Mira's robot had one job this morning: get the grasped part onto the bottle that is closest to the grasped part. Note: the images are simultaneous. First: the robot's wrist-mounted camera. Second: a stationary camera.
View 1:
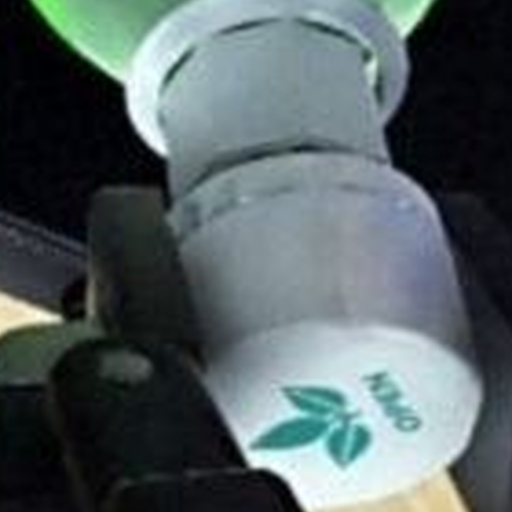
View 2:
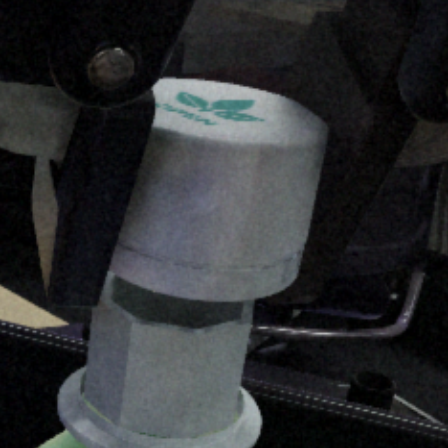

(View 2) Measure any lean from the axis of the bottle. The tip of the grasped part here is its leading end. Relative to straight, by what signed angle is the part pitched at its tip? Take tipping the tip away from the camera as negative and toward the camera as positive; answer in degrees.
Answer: -2°
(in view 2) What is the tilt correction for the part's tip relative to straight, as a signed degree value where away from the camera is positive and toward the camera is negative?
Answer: -2°
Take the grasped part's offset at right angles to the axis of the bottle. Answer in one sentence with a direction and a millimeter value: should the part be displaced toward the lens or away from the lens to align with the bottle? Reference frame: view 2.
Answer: It should be displaced 2.4 mm away from the lens.
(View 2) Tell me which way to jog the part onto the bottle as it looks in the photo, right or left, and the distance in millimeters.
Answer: Left, 1.7 millimeters
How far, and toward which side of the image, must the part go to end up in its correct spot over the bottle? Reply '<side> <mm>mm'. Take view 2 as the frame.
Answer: left 1.7mm
